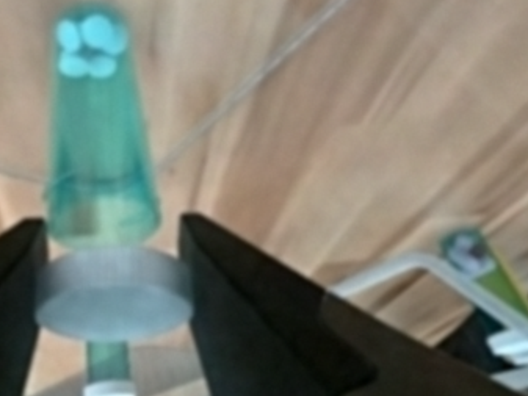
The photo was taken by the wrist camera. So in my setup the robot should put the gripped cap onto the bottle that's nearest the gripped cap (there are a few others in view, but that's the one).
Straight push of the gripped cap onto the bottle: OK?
Not yet. Swing the gripped cap's rear end 3.3° to the right, pivoting on its leading end. Move the gripped cap 1.0 mm to the left and 4.8 mm further from the camera. Then slide it straight on.

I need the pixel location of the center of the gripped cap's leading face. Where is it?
(114, 279)

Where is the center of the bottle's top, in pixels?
(104, 227)

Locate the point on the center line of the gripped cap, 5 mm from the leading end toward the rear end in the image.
(114, 308)

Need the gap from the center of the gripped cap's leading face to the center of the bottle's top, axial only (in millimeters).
12.9 mm

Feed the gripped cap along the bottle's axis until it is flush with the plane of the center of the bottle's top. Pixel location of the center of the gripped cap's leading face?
(108, 214)

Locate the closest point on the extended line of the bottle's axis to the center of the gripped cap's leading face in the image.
(109, 290)
